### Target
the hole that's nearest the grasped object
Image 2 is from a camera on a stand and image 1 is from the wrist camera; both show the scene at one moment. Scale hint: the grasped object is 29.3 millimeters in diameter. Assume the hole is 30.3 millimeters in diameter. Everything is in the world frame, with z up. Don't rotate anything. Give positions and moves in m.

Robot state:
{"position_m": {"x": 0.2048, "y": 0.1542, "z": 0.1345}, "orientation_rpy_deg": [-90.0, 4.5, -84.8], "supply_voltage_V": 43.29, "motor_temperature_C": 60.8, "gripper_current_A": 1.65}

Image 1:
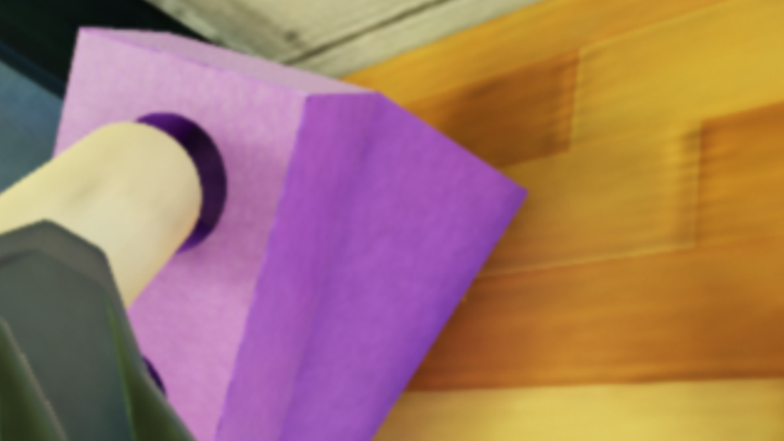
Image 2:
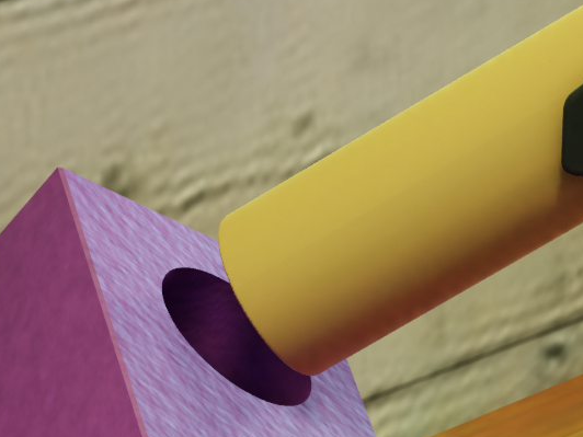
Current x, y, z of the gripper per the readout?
{"x": 0.2048, "y": 0.1542, "z": 0.1345}
